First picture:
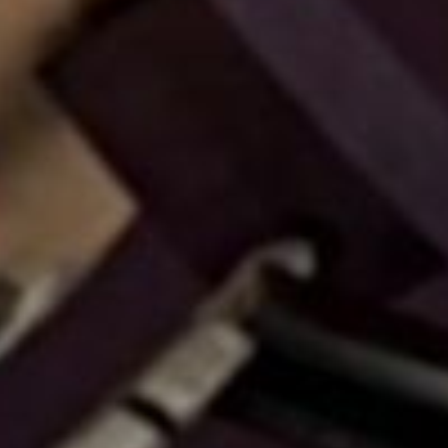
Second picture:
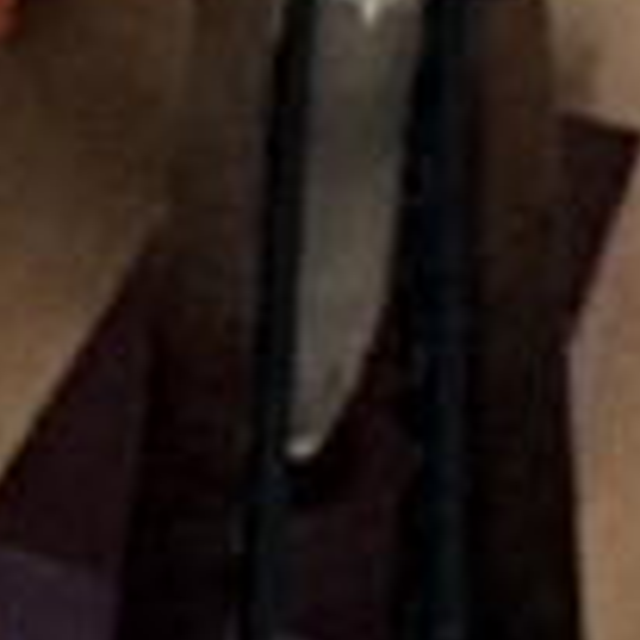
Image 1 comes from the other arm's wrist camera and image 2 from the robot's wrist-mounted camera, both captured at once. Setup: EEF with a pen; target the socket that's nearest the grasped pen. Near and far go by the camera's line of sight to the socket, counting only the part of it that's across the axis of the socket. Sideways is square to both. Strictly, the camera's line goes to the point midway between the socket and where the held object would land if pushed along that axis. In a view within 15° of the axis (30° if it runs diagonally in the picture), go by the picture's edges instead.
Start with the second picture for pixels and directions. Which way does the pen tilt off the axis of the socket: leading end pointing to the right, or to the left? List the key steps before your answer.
Leading end at [298, 442]
50 mm back along its center line: [352, 66]
If it were straight, that would be at [301, 43]
The difference has a component of 51.2 px to the right
At about 12.16 px/mm, that's 51.2 / 12.16 = 4.2 mm
Its rear end leans asin(4.2 / 50) = 5° that way, so its leading end points to the left
Answer: Left
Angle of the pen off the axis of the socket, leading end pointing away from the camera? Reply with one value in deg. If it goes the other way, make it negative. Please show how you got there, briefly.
If it were straight, the pen would be seen about 41° from end-on
It's seen about 38° from end-on
Its rear end leans 41 - 38 = 3° nearer to the camera, so its leading end points further from the camera
Answer: 3
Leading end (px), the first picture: [302, 244]
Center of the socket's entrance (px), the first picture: [307, 243]
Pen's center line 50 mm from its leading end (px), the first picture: [234, 323]
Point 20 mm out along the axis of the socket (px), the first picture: [274, 274]
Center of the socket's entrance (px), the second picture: [298, 458]
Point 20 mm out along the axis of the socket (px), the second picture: [299, 318]
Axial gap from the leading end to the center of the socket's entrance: 1.9 mm
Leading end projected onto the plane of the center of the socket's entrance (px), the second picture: [298, 454]
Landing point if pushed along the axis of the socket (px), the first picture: [305, 241]
